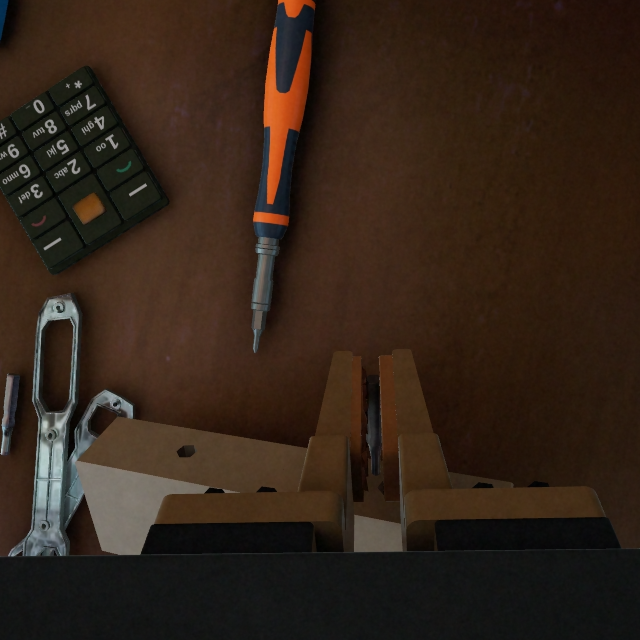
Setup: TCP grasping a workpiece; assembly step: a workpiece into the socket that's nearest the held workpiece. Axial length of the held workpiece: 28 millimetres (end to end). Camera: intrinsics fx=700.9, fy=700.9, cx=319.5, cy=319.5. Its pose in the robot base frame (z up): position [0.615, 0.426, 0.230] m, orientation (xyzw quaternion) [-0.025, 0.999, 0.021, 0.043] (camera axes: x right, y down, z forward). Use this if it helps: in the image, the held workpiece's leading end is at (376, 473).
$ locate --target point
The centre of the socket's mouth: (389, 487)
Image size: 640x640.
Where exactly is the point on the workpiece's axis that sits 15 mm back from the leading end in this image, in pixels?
(374, 424)
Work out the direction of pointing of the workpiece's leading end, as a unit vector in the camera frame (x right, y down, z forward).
[0.06, 0.88, 0.48]
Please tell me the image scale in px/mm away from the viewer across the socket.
2.8
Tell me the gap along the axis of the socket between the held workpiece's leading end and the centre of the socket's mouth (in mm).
2.8 mm
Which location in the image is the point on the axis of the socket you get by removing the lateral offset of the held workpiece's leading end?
(388, 478)
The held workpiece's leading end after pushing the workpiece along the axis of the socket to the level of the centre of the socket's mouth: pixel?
(376, 482)
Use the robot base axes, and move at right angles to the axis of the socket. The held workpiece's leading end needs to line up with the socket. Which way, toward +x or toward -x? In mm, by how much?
-x, 3.1 mm
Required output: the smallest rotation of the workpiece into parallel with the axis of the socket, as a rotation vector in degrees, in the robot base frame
[-1, 0, 0]
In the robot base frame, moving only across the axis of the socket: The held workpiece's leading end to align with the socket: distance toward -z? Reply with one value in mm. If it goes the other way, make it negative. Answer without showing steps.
-1.7
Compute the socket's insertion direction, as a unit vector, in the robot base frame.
[-0.07, 0.89, -0.46]
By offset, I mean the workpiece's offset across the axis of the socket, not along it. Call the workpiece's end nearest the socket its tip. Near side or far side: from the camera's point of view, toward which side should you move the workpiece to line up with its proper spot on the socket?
Near side
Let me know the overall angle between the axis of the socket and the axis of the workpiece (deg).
0.8°
